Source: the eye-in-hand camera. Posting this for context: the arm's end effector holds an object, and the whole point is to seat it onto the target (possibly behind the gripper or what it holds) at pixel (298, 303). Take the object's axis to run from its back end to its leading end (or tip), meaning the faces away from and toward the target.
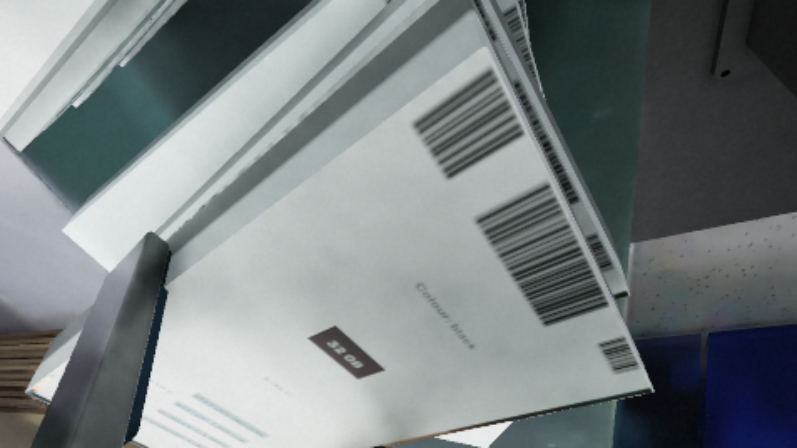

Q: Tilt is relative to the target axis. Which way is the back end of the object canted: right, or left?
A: It's canted right.
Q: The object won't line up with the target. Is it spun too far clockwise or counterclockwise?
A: It's spun 1.8° too far clockwise.
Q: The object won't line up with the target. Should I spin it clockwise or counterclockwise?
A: Spin it 1.8° counterclockwise.
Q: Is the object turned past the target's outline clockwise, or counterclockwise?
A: clockwise
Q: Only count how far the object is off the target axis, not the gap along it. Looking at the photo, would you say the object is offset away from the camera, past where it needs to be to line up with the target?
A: No
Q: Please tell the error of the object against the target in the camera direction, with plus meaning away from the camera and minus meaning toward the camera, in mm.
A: -1.3 mm
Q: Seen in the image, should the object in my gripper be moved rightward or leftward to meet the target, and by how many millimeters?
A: Rightward, 3.3 mm
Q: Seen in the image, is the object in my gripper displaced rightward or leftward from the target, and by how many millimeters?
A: Leftward, 3.3 mm
